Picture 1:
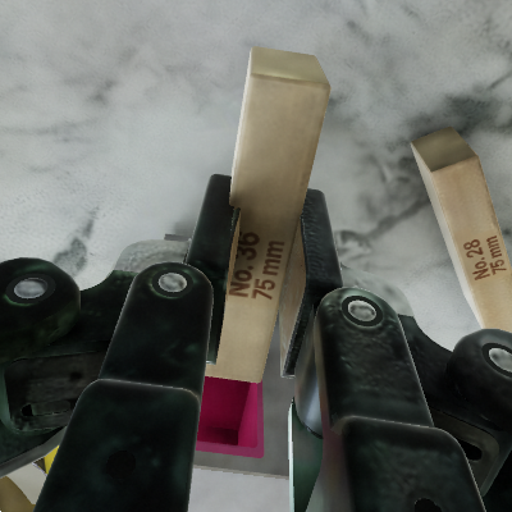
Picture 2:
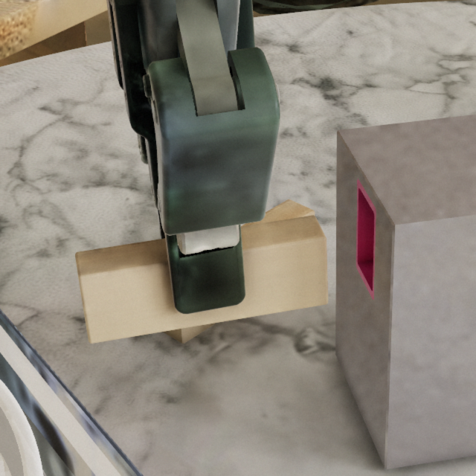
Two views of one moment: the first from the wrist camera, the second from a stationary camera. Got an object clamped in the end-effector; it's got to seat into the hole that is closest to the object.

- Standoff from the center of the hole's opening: 0.014 m
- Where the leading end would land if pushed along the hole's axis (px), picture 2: (365, 253)
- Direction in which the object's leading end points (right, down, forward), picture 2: [0.98, -0.15, 0.13]
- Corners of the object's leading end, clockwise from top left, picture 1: (210, 307), (260, 314), (261, 385), (201, 377)
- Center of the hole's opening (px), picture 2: (365, 239)

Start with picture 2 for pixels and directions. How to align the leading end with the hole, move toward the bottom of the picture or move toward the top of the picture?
Up

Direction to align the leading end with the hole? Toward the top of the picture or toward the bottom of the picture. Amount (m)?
Up, 0.004 m
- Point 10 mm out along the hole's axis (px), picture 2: (334, 243)
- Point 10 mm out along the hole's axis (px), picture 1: (230, 369)
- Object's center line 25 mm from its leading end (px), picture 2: (243, 272)
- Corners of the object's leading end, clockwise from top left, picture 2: (315, 213), (327, 237), (329, 305), (317, 280)
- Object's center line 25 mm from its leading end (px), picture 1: (248, 267)
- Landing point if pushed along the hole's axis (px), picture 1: (226, 378)

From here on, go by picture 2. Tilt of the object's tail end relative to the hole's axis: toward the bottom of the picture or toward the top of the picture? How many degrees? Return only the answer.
Down, 2 degrees

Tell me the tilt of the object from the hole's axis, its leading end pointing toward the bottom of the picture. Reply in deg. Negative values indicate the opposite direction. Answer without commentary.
-2
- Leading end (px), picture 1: (233, 343)
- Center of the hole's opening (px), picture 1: (224, 394)
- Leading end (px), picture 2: (322, 259)
